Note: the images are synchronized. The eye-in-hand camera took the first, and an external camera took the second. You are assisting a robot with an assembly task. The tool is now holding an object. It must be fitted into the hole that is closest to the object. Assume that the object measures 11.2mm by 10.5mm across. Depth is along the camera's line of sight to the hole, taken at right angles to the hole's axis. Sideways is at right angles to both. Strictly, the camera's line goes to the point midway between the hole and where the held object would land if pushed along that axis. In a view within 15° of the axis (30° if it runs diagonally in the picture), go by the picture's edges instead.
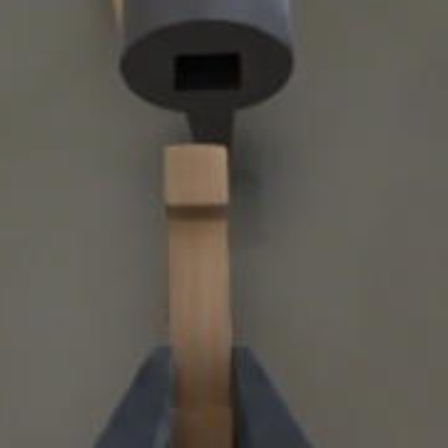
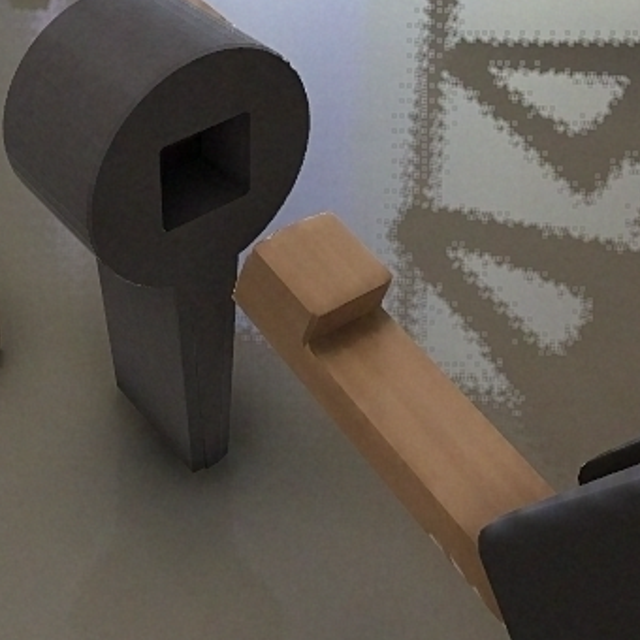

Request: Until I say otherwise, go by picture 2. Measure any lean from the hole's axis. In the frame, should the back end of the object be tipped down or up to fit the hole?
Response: up
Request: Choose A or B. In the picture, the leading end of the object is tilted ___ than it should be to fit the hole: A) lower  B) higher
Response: B
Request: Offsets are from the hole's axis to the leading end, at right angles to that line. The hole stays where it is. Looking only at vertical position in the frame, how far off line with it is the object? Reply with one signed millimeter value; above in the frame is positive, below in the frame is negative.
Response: -2 mm
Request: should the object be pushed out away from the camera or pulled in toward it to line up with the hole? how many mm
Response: pushed out away from the camera, 1 mm
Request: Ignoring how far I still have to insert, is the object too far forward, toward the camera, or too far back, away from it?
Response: It's too far forward.
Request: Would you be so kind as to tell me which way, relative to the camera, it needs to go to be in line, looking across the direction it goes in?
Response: Away from the camera
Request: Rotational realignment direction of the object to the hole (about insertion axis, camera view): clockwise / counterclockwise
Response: counterclockwise
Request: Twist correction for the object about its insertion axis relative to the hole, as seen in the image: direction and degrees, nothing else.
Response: counterclockwise 3°
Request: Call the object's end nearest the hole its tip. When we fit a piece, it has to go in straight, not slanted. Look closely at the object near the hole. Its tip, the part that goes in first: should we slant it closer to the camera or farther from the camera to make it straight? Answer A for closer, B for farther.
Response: B
